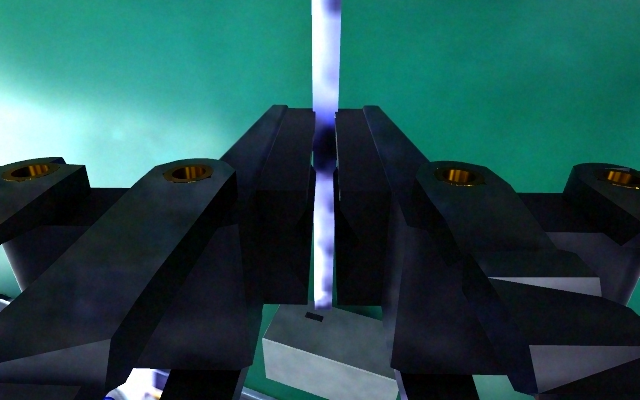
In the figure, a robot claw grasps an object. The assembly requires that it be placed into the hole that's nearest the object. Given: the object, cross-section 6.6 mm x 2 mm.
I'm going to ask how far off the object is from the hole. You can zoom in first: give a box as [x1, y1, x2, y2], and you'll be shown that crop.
[260, 230, 390, 360]
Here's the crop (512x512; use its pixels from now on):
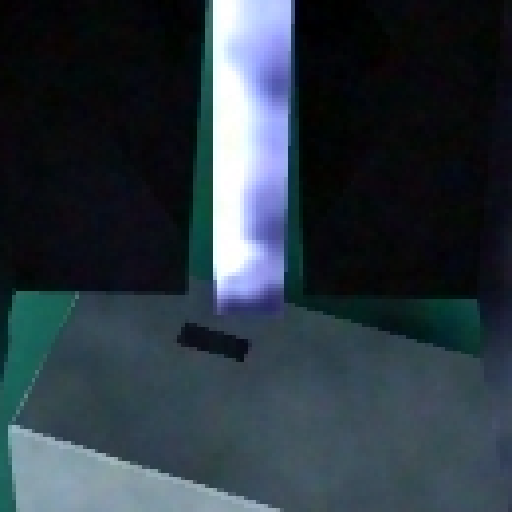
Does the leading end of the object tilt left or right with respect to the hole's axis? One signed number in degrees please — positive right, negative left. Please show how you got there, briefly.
Leading end at (249, 306)
30 mm back along its center line: (251, 87)
If it were straight, that would be at (259, 88)
The difference has a component of 8.2 px left
At about 11.45 px/mm, that's 8.2 / 11.45 = 0.7 mm
Its rear end leans asin(0.7 / 30) = 1° that way, so its leading end points right
=> 1
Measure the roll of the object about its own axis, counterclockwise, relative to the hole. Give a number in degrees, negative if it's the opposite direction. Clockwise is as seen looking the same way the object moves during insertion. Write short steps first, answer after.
Across its leading end, its midline runs from (215, 305) to (282, 307)
Matched to the hole, that would run from (217, 298) to (281, 315)
So it's rolled about 16° counterclockwise
=> 16
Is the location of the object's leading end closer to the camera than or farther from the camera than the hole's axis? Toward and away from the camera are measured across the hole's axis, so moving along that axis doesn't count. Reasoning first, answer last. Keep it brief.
Leading end at (249, 306), hole at (213, 341)
Gap along the axis ≈ 10.9 mm
Pushed straight in, it lands at (246, 373)
Its miss has a component of 30.5 px closer to the camera
Scale that way ≈ 8.12 px/mm
Offset = 30.5 / 8.12 = 3.8 mm
=> Closer
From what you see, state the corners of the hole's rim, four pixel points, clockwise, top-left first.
(185, 321), (251, 341), (243, 362), (176, 342)
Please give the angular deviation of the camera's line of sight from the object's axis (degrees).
38 deg
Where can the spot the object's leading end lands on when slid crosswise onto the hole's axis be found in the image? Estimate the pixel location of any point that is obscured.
(215, 274)
